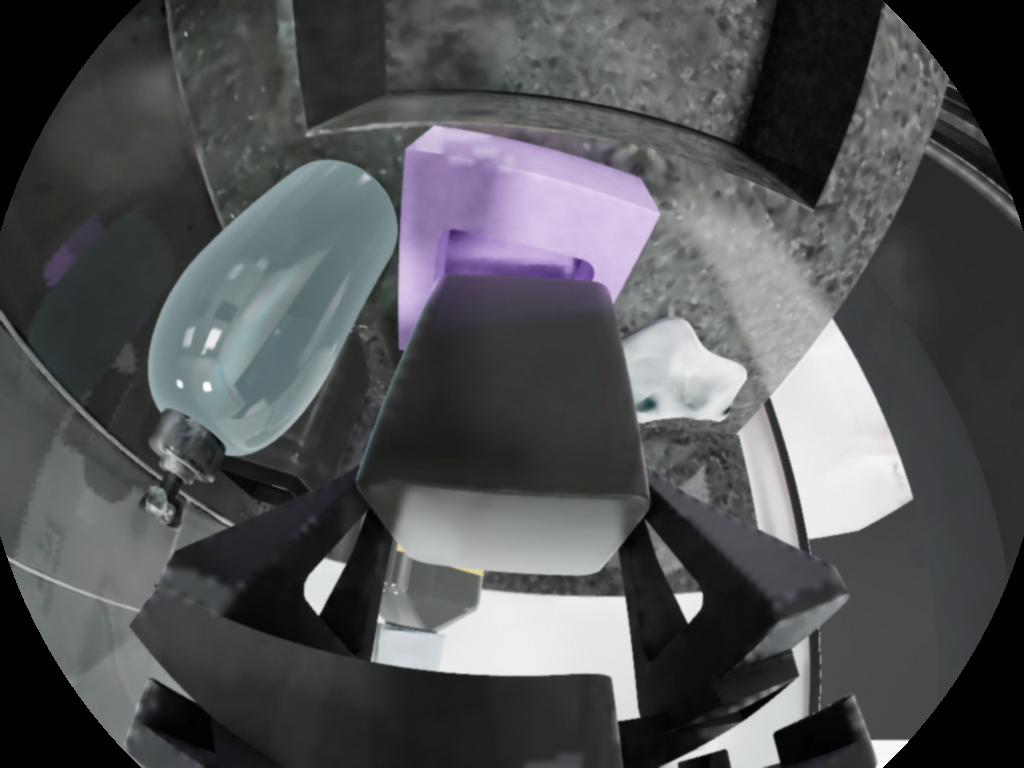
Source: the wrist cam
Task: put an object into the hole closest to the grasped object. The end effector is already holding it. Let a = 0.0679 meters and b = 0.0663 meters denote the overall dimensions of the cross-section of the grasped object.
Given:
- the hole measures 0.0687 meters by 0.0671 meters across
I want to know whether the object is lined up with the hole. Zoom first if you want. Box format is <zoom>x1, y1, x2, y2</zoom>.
<zoom>330, 110, 780, 560</zoom>
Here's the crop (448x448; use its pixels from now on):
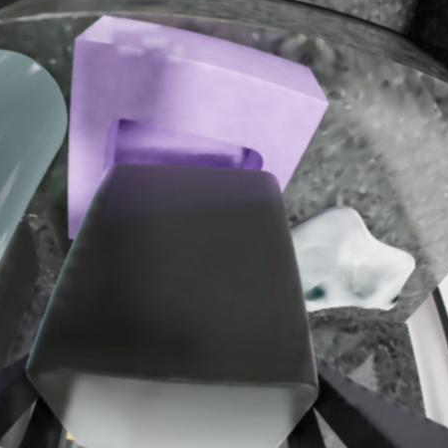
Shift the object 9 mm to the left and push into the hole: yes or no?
No. Tilt the object's rear end 6 deg away from the viewer, pivoting on its leading end. Twist it 13 deg clockwise, as seen from its rear end. Then make that move, and guide it straight in.
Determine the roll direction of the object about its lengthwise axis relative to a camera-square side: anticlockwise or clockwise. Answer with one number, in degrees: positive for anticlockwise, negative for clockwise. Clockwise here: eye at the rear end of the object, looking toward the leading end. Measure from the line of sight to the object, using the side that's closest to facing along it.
3
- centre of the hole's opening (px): (173, 192)
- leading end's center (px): (189, 233)
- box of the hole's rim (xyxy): [98, 115, 268, 252]
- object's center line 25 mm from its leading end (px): (185, 276)
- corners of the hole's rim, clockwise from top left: (109, 115), (268, 154), (222, 252), (98, 225)
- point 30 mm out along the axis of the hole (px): (166, 238)
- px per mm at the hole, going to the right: 2.1
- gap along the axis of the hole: 25 mm
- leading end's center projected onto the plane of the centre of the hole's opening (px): (193, 195)
